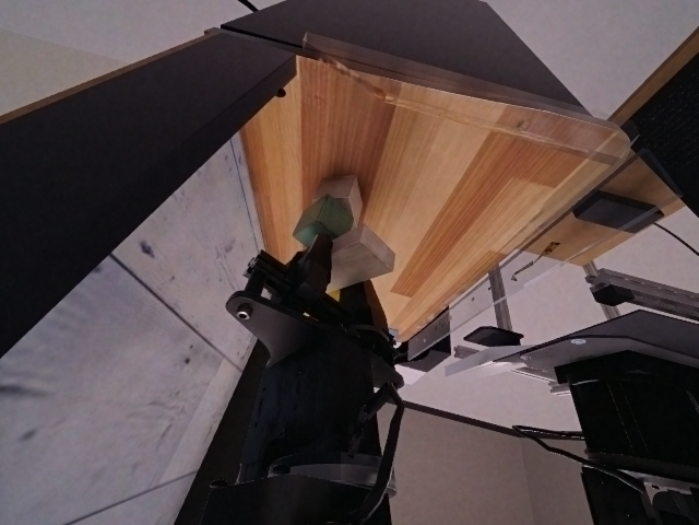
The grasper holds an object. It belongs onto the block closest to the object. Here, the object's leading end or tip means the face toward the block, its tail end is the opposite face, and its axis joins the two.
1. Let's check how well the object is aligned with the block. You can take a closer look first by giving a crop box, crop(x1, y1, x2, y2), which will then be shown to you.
crop(220, 150, 420, 350)
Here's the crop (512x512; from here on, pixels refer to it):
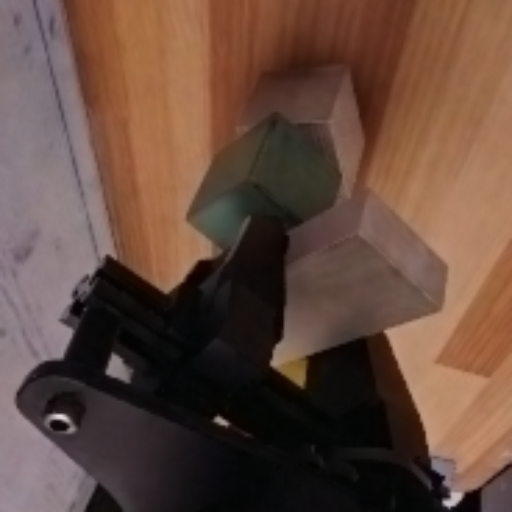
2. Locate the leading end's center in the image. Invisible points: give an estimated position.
[283, 286]
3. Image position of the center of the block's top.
[252, 233]
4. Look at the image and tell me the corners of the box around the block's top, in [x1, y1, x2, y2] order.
[180, 177, 326, 279]
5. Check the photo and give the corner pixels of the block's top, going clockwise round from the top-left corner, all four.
[180, 220], [248, 177], [326, 246], [256, 279]
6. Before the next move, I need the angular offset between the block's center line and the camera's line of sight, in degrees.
52°
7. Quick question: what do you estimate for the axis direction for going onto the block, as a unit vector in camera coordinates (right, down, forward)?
[0.21, -0.78, 0.58]
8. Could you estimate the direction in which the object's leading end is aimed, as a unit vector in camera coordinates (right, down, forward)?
[0.22, -0.78, 0.59]
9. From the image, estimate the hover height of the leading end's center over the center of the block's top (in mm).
11 mm
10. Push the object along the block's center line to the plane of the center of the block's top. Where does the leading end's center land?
[292, 256]
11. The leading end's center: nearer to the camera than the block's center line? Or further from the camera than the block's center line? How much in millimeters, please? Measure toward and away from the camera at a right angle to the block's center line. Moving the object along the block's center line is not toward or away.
Further, 4 mm
